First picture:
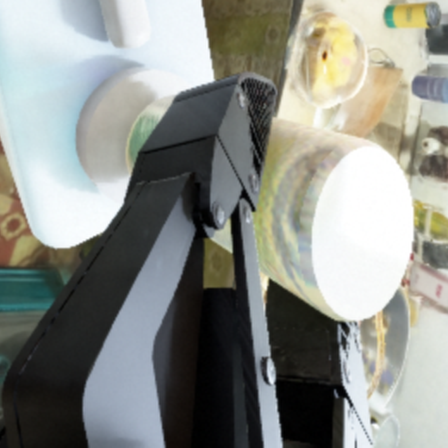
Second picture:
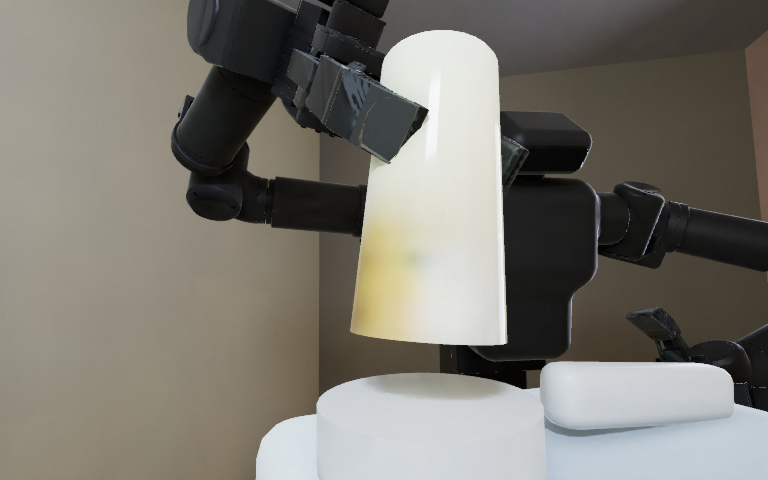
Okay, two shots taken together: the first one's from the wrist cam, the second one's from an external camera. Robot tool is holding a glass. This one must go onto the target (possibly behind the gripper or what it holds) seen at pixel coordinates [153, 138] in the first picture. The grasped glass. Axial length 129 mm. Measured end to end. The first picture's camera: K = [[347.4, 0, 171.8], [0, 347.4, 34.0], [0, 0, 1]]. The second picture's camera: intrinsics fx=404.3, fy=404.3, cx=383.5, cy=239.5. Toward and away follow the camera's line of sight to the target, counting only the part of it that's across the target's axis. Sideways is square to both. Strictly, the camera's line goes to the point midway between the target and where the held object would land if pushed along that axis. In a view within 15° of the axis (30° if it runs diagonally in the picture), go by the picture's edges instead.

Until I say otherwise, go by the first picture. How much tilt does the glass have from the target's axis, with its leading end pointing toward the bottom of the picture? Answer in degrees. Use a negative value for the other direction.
2
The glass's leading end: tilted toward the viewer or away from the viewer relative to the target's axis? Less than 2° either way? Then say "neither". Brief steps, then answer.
Leading end at [175, 147]
50 mm back along its center line: [221, 167]
If it were straight, that would be at [225, 174]
The difference has a component of 6.0 px toward the viewer
At about 1.46 px/mm, that's 6.0 / 1.46 = 4.1 mm
Its rear end leans asin(4.1 / 50) = 5° that way, so its leading end points away from the viewer
So: away
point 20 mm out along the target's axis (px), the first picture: [167, 145]
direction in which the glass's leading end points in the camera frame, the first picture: [-0.47, 0.08, 0.88]
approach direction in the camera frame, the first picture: [-0.51, 0.00, 0.86]
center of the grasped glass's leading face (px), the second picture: [427, 335]
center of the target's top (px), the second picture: [427, 394]
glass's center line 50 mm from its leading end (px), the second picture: [432, 224]
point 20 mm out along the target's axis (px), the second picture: [426, 347]
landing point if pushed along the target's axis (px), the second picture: [428, 395]
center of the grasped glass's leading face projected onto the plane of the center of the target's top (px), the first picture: [156, 137]
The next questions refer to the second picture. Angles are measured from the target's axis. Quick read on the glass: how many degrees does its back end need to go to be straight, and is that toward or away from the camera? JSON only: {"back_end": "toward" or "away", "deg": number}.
{"back_end": "toward", "deg": 4}
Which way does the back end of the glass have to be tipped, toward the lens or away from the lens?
Toward the lens
